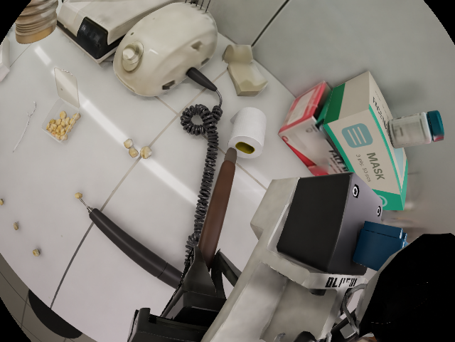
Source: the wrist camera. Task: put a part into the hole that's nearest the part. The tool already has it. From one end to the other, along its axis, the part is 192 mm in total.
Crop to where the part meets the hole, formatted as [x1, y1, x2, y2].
[180, 110, 280, 210]
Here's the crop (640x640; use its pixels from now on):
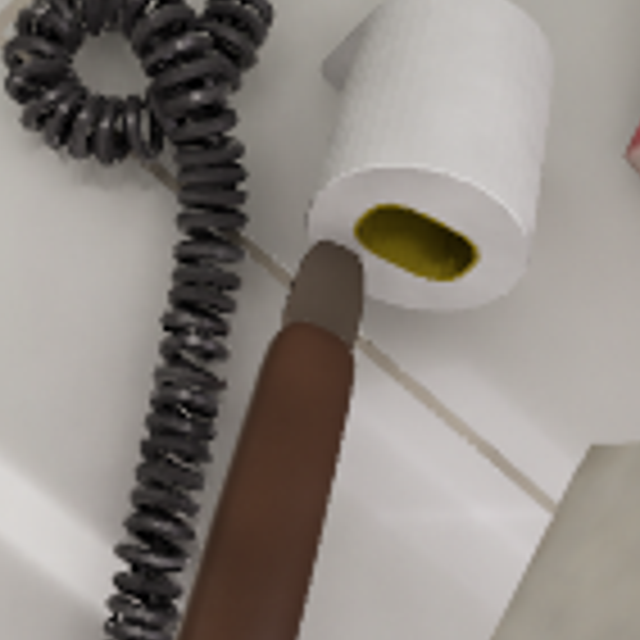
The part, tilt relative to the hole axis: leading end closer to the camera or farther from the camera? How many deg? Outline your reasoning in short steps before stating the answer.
If it were straight, the part would be seen about 53° from end-on
It's seen about 51° from end-on
Its tail end leans 53 - 51 = 2° closer to the camera, so its leading end points farther from the camera
So: farther, 2°
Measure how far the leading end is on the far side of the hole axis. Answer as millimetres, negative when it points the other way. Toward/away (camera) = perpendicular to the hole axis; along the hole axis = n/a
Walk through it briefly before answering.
Leading end at [341, 246], hole at [416, 243]
Gap along the axis ≈ 1.1 mm
Pushed straight in, it lands at [342, 242]
Its miss has a component of 15.8 px farther from the camera
Scale that way ≈ 3.17 px/mm
Offset = 15.8 / 3.17 = 5.0 mm
So: 5.0
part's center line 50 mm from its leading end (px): [282, 466]
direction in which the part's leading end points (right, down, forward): [0.22, -0.82, 0.52]
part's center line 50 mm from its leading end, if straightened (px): [282, 470]
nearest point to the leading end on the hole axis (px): [415, 248]
